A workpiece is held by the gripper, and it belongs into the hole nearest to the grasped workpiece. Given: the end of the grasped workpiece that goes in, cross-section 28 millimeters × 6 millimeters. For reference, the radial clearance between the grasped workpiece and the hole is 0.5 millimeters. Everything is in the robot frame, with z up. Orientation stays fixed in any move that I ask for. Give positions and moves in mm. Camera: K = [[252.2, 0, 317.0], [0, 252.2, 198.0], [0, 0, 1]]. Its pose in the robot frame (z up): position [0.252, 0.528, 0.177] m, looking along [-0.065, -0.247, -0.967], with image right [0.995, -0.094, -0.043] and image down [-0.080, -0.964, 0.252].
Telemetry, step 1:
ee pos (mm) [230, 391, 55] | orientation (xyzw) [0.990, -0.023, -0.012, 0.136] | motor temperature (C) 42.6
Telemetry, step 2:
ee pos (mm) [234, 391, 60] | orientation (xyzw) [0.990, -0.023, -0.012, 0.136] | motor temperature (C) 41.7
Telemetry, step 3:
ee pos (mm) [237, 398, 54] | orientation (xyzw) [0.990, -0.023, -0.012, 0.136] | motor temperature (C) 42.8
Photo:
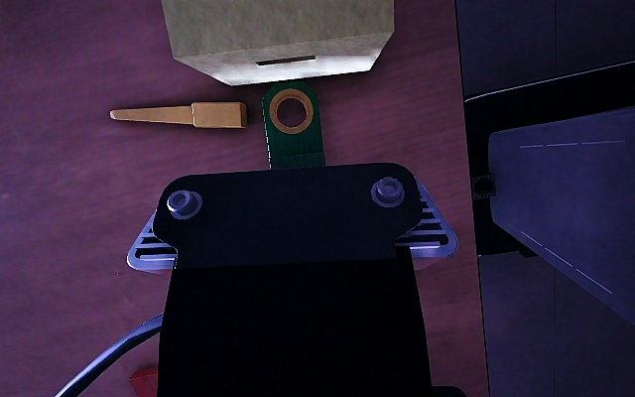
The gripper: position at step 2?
[234, 391, 60]
